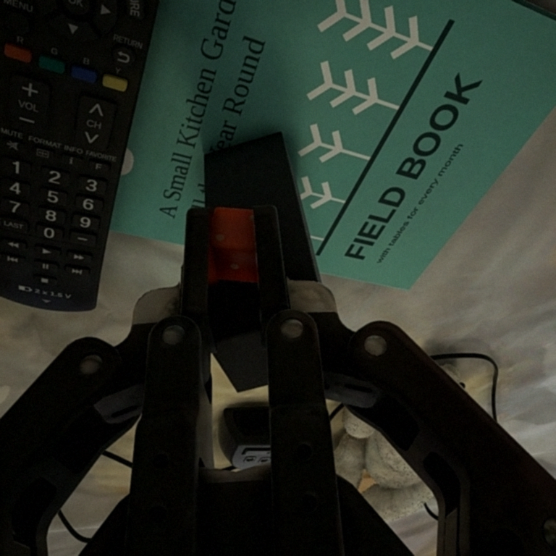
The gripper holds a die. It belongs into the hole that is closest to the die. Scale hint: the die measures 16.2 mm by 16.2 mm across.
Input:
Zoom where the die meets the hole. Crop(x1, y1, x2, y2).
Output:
crop(180, 210, 320, 350)
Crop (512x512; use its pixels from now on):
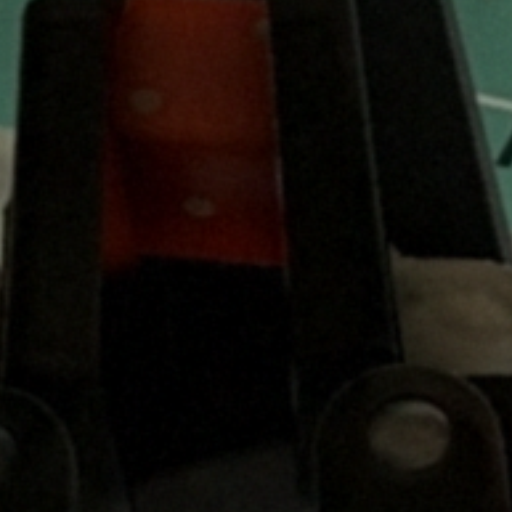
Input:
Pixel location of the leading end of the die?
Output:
(223, 190)
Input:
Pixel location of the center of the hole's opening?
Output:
(263, 268)
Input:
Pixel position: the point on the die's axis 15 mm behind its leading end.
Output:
(208, 74)
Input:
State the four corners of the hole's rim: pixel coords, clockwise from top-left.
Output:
(160, 224), (351, 170), (376, 317), (168, 374)
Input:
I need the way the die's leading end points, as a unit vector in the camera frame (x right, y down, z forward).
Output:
[0.01, 0.58, 0.81]
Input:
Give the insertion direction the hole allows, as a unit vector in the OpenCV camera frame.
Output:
[0.27, 0.66, 0.70]
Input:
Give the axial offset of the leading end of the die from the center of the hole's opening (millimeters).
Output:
10.4 mm
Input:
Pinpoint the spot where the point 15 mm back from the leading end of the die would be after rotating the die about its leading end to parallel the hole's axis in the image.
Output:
(163, 61)
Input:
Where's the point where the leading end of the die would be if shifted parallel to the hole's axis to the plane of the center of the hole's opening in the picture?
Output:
(259, 269)
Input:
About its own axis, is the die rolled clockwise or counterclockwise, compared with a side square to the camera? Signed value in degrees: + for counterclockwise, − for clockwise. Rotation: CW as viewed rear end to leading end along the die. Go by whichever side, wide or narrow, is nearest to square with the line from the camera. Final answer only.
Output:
-14.8
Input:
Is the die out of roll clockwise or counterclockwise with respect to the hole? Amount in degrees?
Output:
Clockwise, 14.6°
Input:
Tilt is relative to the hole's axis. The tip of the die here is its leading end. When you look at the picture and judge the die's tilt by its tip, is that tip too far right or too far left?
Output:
The tip is too far left.
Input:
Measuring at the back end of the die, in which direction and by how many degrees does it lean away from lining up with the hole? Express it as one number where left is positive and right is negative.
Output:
-10.9°
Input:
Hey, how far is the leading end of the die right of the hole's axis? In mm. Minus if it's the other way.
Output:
-0.3
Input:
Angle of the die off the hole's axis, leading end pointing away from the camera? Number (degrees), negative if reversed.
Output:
12.3
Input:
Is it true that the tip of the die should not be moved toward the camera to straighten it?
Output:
No
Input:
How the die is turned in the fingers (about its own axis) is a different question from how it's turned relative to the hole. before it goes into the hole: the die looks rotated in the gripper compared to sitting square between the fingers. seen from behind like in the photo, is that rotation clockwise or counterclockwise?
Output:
clockwise
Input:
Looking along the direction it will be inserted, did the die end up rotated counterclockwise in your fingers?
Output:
No
